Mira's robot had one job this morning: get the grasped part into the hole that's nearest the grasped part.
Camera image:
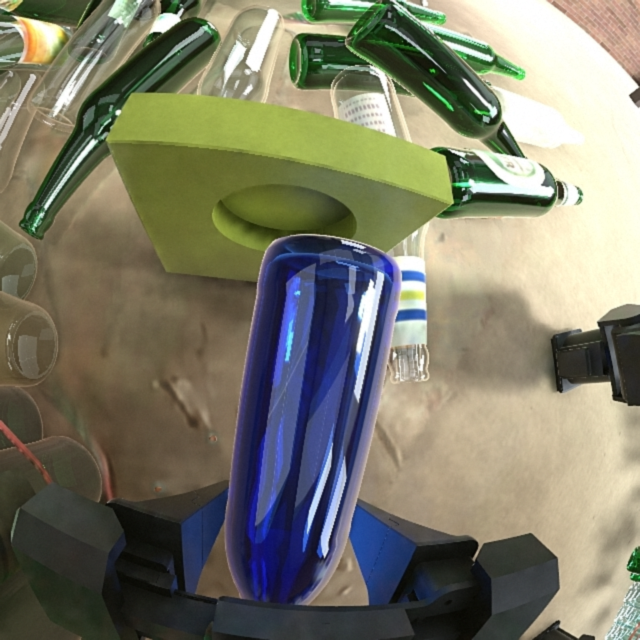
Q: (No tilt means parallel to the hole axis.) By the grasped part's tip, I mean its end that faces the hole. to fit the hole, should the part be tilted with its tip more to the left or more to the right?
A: left
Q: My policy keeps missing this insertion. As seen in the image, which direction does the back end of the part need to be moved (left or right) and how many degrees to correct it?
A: Right, 7 degrees
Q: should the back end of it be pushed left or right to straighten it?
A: right
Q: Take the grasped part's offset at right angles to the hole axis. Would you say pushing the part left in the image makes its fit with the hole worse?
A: No
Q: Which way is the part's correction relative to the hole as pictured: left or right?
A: Left
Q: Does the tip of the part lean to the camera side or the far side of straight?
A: It leans to the camera side, by 11°.
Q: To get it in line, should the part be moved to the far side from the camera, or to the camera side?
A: To the camera side, 3.9 mm.
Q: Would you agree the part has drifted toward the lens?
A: No
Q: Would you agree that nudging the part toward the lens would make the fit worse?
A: No
